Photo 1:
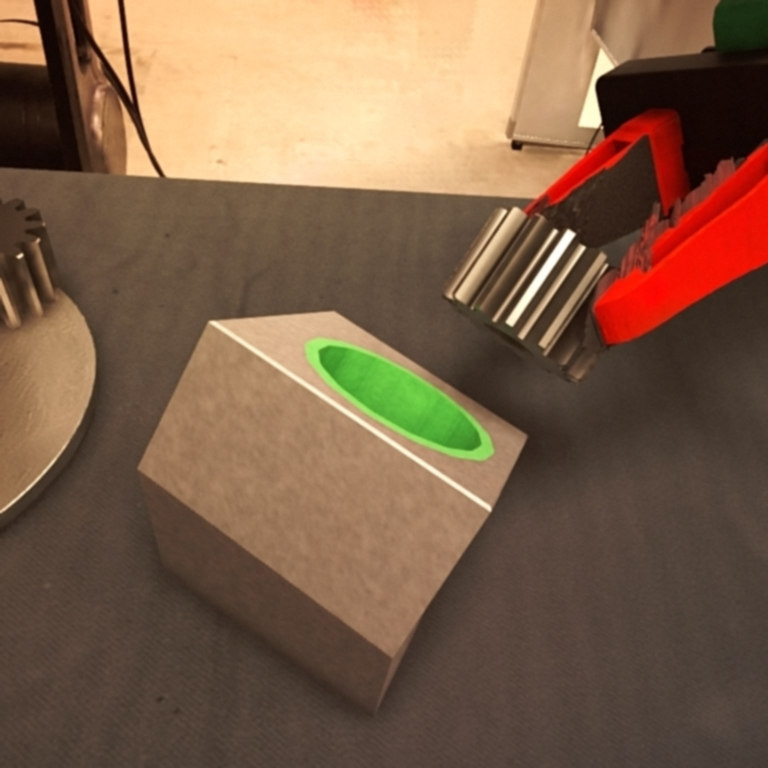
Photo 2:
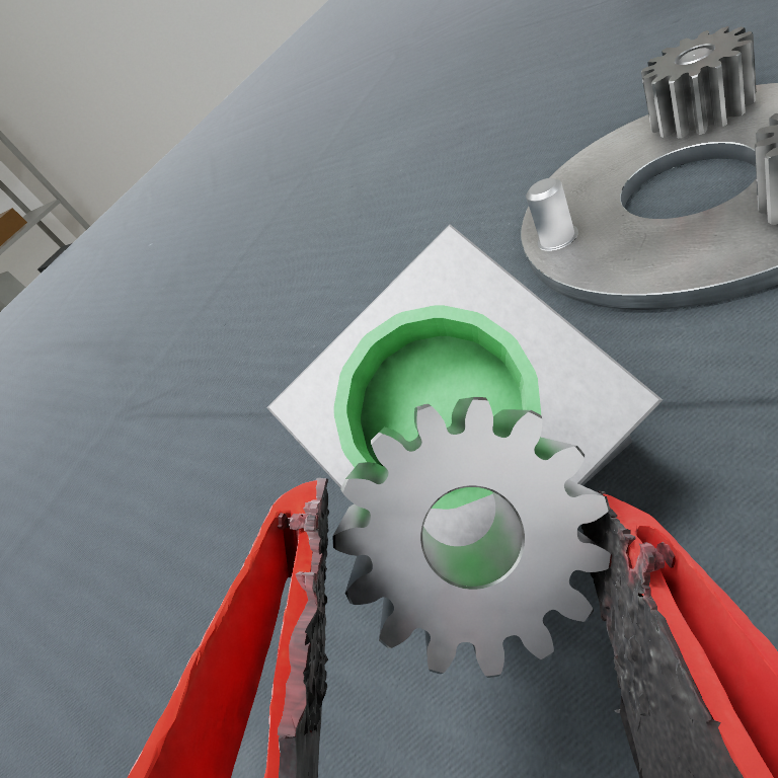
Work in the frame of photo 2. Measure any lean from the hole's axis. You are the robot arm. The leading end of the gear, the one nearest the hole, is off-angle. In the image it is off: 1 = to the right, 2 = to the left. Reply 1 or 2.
2
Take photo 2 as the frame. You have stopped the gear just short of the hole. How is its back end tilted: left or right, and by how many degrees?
Right, 9°
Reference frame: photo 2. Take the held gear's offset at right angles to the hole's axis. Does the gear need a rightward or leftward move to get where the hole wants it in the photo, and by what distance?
Leftward, 6.3 mm
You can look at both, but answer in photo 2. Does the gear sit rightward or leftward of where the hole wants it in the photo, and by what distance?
Rightward, 6.3 mm
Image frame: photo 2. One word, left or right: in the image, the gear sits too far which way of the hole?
right
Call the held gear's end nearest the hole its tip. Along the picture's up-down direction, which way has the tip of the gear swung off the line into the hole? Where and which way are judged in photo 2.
Upward
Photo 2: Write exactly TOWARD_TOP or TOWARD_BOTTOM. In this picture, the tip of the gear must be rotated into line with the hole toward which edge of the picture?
TOWARD_BOTTOM
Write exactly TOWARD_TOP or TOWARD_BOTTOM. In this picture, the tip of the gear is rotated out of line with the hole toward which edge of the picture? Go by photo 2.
TOWARD_TOP
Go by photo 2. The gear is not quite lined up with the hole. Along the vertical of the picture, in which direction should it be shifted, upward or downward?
Upward
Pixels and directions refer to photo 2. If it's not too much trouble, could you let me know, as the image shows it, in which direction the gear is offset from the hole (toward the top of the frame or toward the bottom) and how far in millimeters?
Toward the bottom of the frame, 25.0 mm
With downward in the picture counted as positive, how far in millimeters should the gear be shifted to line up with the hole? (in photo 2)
-25.0 mm
